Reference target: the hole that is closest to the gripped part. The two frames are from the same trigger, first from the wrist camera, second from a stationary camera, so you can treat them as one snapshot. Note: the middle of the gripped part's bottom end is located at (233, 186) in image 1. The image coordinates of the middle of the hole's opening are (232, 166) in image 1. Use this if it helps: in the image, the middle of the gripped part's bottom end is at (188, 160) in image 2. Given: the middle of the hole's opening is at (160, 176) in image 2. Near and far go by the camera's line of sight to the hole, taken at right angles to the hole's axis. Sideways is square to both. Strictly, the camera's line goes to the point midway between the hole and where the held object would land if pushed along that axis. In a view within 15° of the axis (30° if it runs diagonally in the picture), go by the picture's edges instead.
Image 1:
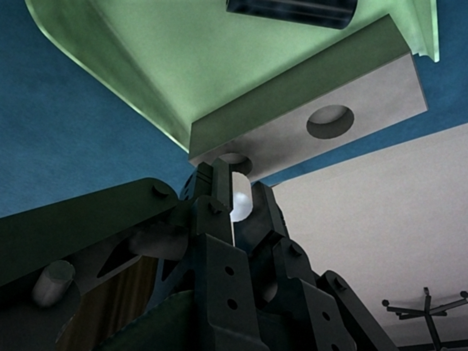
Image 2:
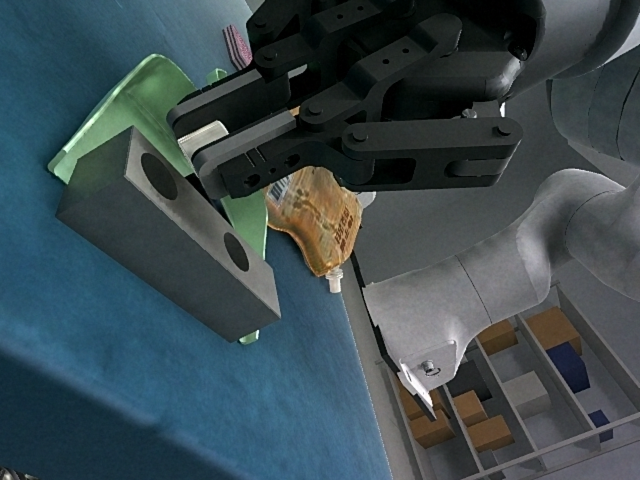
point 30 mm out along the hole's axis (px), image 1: (233, 221)
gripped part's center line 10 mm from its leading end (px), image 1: (233, 198)
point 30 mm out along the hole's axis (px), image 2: (229, 135)
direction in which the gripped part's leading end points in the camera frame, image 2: [-0.84, 0.50, -0.21]
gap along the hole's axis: 12.3 mm
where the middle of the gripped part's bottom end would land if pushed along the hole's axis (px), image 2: (161, 176)
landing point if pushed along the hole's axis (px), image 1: (233, 165)
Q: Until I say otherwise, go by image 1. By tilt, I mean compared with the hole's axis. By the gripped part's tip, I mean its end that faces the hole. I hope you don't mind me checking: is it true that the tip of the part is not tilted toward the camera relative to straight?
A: Yes
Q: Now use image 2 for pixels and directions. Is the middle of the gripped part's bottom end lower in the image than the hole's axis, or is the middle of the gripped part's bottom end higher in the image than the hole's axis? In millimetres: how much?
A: 0.3 mm lower
